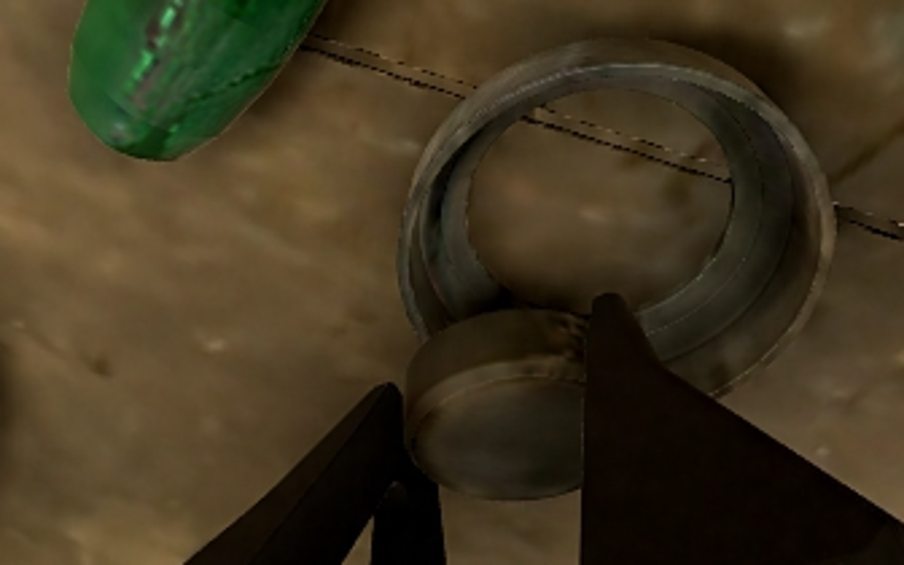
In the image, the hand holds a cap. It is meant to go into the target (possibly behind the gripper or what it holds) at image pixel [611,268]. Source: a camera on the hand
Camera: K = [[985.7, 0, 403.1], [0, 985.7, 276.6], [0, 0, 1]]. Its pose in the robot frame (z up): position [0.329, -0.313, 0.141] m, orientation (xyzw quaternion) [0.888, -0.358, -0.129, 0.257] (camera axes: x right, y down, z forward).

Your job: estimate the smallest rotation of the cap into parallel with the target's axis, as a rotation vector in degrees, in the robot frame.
[-11, 7, 0]

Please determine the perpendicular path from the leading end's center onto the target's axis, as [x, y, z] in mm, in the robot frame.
[17.7, -2.1, 0.0]

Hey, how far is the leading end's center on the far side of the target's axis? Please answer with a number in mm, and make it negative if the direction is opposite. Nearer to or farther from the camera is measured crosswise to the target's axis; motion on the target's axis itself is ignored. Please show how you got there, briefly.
Leading end at (514, 380), target at (611, 268)
Gap along the axis ≈ 12.8 mm
Pushed straight in, it lands at (510, 326)
Its miss has a component of 43.0 px farther from the camera
Scale that way ≈ 5.5 px/mm
Offset = 43.0 / 5.5 = 7.8 mm
Answer: +7.8

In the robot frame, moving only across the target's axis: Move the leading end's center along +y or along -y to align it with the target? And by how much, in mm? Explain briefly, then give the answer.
Move right ≈ 16.0 mm, along [0.84, -0.54, 0.00]
Move farther from the camera ≈ -7.8 mm, along [-0.54, -0.84, 0.00]
y: 16.0 × -0.54 + -7.8 × -0.84 = -2.1 mm
Answer: 2.1 mm -y

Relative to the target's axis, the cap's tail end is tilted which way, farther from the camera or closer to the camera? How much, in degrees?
13° farther

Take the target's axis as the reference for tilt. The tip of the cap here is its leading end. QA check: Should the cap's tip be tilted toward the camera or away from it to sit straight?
The tip should be tilted 13° away from the camera.

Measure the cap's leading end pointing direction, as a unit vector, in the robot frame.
[0.11, 0.20, -0.97]

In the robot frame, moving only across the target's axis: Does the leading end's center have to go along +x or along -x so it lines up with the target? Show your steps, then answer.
Move right ≈ 16.0 mm, along [0.84, -0.54, 0.00]
Move farther from the camera ≈ -7.8 mm, along [-0.54, -0.84, 0.00]
x: 16.0 × 0.84 + -7.8 × -0.54 = 17.7 mm
Answer: +x

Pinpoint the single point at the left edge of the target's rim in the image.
(413, 298)

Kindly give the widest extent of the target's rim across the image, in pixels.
416

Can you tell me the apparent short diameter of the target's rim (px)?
338

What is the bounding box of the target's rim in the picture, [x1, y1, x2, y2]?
[411, 78, 821, 420]

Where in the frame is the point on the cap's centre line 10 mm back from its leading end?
(521, 439)

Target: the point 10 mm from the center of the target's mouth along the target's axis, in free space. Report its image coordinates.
(621, 307)

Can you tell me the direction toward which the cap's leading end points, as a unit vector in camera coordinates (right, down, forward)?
[-0.02, -0.72, 0.69]

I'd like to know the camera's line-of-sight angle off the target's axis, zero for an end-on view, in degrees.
34

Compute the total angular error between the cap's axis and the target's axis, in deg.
13
